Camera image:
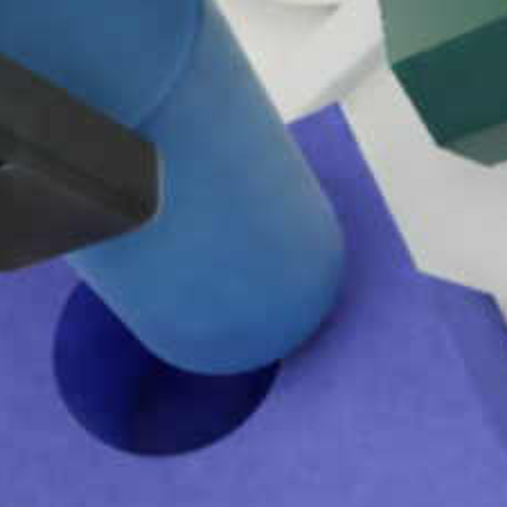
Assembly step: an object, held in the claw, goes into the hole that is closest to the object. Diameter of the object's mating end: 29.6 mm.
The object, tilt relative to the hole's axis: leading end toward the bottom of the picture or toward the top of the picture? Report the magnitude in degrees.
down, 2 degrees
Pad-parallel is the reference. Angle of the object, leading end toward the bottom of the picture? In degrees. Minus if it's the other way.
1
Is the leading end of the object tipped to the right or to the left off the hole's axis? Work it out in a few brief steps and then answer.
Leading end at (231, 268)
50 mm back along its center line: (95, 79)
If it were straight, that would be at (120, 88)
The difference has a component of 25.7 px to the left
At about 9.5 px/mm, that's 25.7 / 9.5 = 2.7 mm
Its tail end leans asin(2.7 / 50) = 3° that way, so its leading end points to the right
So: right
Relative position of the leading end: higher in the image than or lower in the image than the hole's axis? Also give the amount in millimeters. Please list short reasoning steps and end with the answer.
Leading end at (231, 268), hole at (165, 342)
Gap along the axis ≈ 1.6 mm
Pushed straight in, it lands at (233, 273)
Its miss has a component of 59.5 px toward the top of the picture
Scale that way ≈ 7.2 px/mm
Offset = 59.5 / 7.2 = 8.3 mm
So: higher, 8.3 mm
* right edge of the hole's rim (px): (284, 326)
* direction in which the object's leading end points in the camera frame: [0.41, 0.35, 0.84]
